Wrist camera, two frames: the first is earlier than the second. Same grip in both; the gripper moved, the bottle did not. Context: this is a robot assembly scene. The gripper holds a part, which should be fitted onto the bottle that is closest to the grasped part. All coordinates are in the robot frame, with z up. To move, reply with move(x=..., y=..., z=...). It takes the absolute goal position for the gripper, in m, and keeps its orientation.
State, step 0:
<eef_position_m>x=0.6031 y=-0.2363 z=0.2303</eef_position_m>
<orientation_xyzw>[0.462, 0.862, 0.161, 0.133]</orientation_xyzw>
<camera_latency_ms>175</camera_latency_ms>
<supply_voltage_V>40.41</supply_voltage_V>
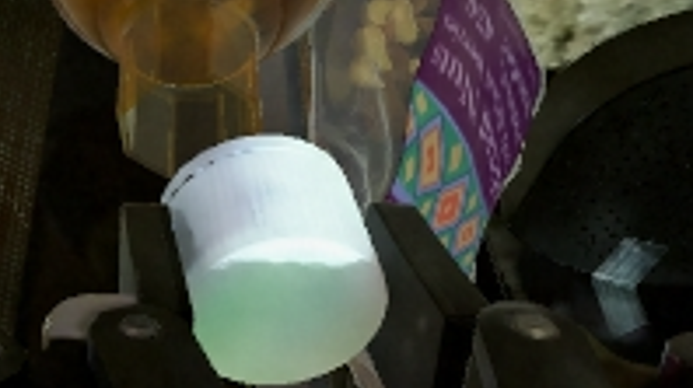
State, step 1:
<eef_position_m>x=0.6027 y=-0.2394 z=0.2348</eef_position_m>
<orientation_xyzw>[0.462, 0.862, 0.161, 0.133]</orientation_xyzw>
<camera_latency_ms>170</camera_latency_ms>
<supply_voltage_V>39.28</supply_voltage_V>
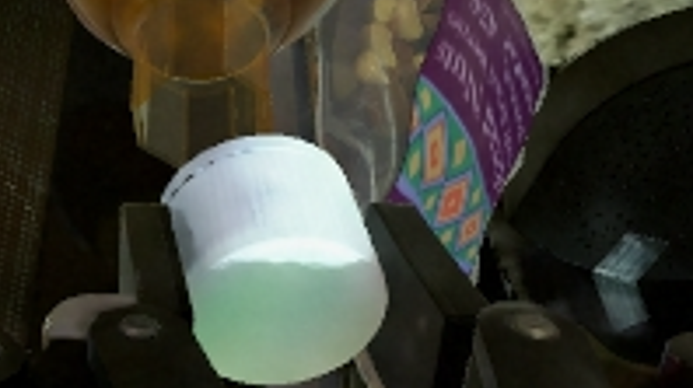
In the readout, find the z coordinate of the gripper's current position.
0.2348 m
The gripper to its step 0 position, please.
move(x=0.6031, y=-0.2363, z=0.2303)
